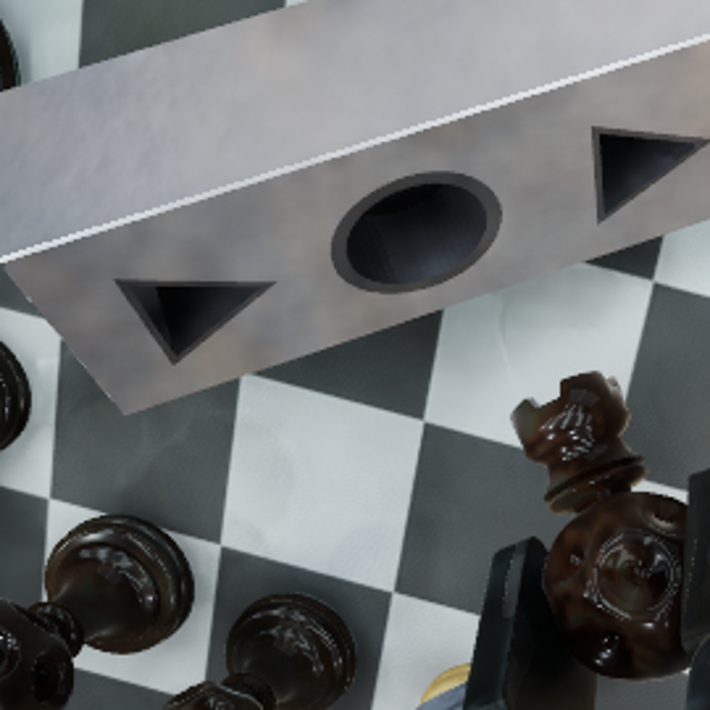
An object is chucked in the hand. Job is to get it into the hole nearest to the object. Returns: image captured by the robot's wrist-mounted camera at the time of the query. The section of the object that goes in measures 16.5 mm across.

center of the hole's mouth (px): (417, 236)
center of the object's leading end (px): (561, 394)
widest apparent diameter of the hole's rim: 146 px
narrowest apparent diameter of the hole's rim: 92 px
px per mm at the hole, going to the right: 6.6
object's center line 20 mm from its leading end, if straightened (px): (611, 511)
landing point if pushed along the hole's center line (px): (487, 220)
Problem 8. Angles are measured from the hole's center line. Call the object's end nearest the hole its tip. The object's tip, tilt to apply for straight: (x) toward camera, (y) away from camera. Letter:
y
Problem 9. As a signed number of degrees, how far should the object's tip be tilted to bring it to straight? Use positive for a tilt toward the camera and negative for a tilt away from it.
-11.7°
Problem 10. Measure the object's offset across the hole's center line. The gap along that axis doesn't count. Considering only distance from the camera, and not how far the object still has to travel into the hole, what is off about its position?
It is too far from the camera
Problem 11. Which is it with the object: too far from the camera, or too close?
Too far from the camera, 3 mm.
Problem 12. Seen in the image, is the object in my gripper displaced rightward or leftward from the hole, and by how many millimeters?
Rightward, 11 mm
